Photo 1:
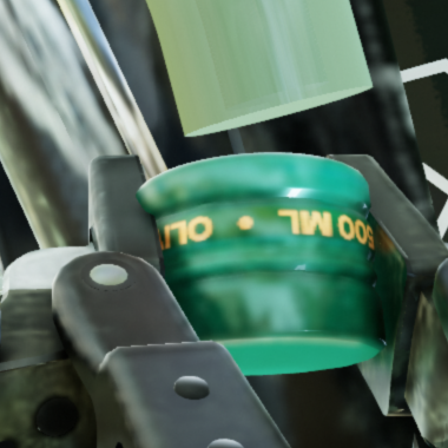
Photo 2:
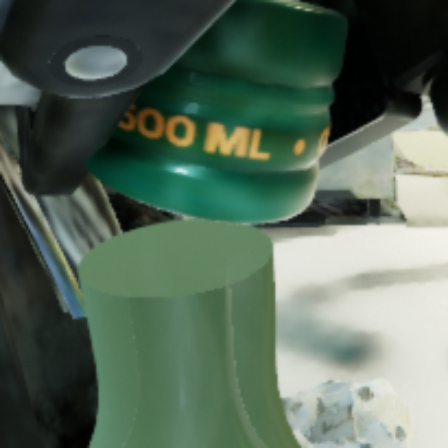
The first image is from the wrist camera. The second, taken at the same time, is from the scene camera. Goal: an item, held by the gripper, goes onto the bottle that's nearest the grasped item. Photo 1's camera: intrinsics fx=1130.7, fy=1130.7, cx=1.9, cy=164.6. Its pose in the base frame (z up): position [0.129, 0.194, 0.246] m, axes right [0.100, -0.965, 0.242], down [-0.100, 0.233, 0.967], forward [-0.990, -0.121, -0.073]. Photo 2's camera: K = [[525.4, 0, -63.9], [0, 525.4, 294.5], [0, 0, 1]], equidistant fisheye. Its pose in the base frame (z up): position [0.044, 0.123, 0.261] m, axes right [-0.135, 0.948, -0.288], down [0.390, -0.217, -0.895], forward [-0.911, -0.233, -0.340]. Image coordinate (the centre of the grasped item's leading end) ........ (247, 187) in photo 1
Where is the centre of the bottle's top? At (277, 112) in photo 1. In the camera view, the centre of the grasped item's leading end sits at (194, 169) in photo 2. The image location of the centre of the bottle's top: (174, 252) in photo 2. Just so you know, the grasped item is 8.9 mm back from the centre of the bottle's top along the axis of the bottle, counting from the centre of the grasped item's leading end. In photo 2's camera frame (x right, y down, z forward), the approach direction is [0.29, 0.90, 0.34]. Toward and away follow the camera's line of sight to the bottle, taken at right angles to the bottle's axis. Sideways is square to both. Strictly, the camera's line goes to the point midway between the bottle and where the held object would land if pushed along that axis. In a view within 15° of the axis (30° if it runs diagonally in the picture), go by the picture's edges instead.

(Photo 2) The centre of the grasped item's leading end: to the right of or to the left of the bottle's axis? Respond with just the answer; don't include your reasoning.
right
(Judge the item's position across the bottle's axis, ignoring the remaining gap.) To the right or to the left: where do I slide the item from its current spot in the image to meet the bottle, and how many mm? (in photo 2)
To the left, 4.2 mm
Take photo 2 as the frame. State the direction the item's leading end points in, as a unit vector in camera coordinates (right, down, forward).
[0.06, 0.81, 0.59]
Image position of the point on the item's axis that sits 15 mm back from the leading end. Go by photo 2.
(210, 53)
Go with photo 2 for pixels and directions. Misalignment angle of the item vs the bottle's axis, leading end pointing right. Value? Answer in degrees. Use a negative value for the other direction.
-18
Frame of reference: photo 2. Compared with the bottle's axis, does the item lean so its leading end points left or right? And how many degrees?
left, 18°
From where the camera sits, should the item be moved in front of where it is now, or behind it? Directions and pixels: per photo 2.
in front
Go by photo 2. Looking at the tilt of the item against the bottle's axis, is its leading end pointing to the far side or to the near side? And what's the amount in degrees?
far side, 9°
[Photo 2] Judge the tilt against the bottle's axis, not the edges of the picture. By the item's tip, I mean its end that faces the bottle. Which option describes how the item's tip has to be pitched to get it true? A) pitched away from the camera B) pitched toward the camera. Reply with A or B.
B
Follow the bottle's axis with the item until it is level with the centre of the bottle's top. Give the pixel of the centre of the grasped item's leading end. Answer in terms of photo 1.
(231, 125)
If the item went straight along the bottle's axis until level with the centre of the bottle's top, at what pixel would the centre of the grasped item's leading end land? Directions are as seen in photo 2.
(204, 234)
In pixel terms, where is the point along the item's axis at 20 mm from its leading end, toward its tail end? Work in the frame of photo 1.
(259, 334)
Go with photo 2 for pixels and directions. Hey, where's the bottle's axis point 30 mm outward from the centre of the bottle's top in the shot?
(122, 7)
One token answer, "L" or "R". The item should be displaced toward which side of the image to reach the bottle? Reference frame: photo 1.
R
